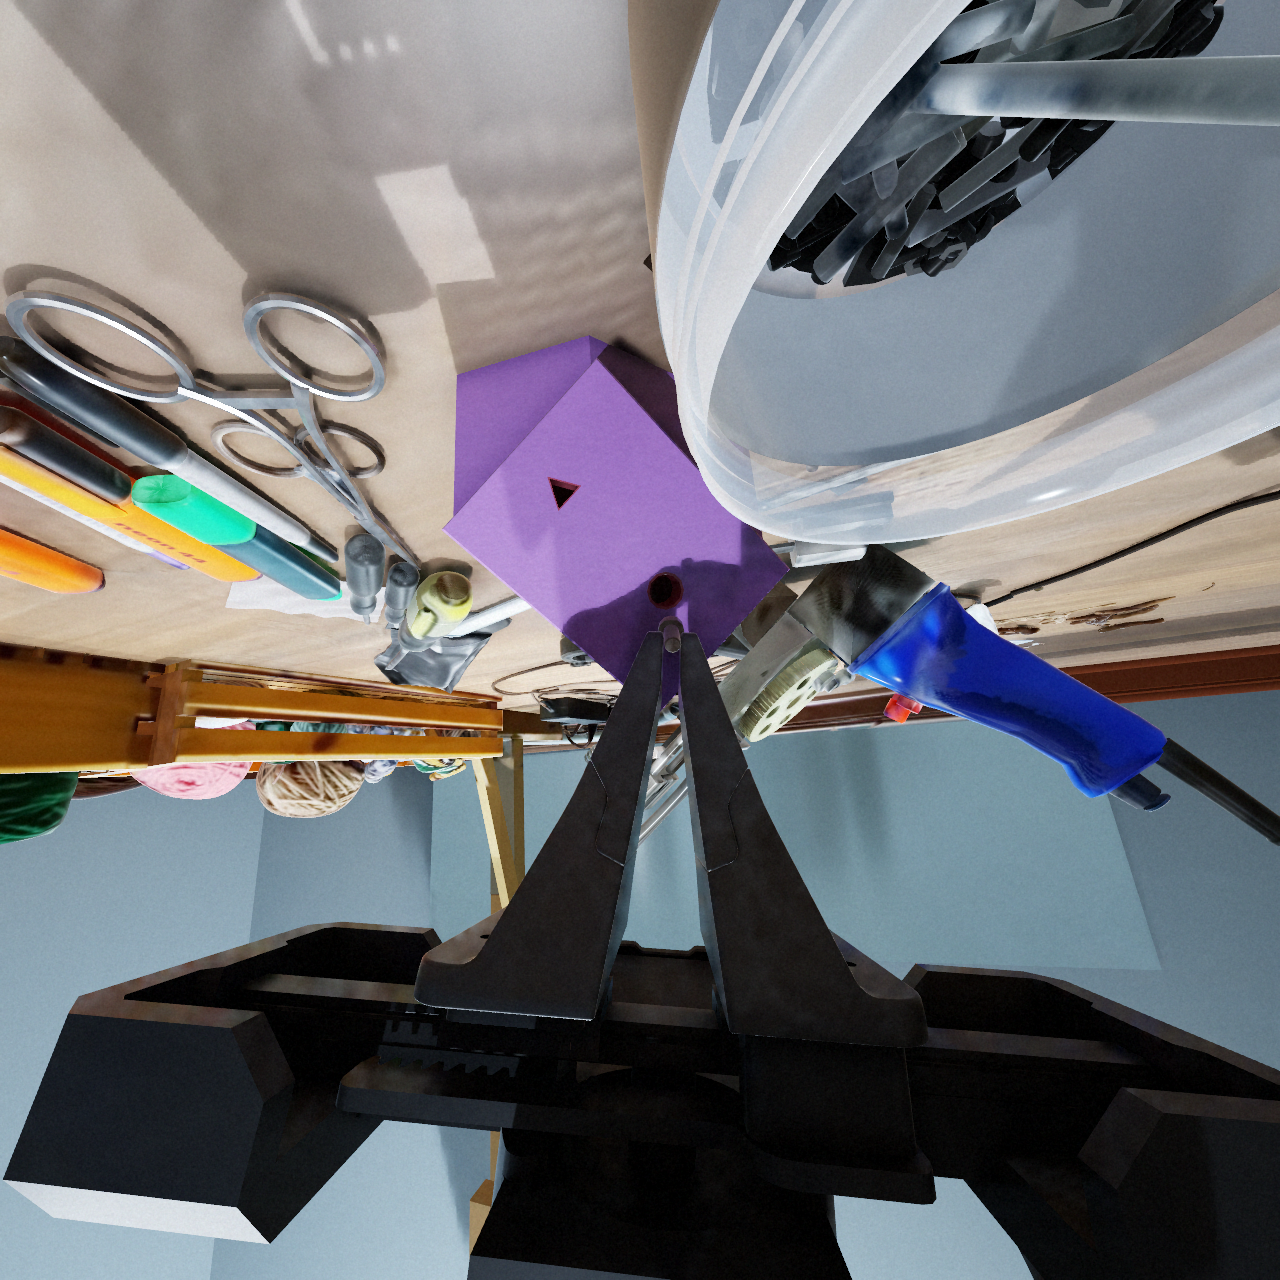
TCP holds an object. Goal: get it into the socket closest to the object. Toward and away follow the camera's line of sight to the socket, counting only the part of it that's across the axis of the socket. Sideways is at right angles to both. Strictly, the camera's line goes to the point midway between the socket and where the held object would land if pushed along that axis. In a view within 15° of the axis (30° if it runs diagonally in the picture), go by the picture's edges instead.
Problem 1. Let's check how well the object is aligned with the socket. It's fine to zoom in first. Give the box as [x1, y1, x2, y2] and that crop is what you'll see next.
[590, 530, 760, 700]
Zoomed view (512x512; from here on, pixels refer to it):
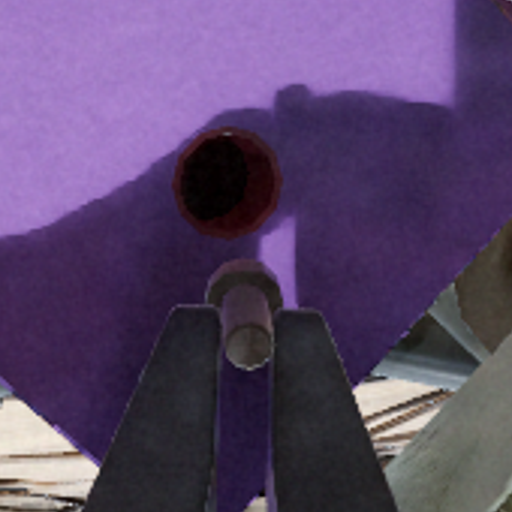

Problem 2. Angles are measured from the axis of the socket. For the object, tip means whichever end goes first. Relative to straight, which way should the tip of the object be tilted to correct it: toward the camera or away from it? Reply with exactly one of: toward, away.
toward
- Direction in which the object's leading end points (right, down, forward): [0.03, -0.28, 0.96]
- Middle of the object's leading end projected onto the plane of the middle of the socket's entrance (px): (215, 275)

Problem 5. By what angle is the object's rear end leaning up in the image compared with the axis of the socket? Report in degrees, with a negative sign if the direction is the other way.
-11

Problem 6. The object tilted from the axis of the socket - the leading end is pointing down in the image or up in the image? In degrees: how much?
11 degrees up

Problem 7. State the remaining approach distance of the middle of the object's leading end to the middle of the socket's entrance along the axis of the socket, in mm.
Unclear from nearly end-on: probably 6 to 20 mm. A look from the side would help.
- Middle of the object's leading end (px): (243, 292)
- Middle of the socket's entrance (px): (227, 183)
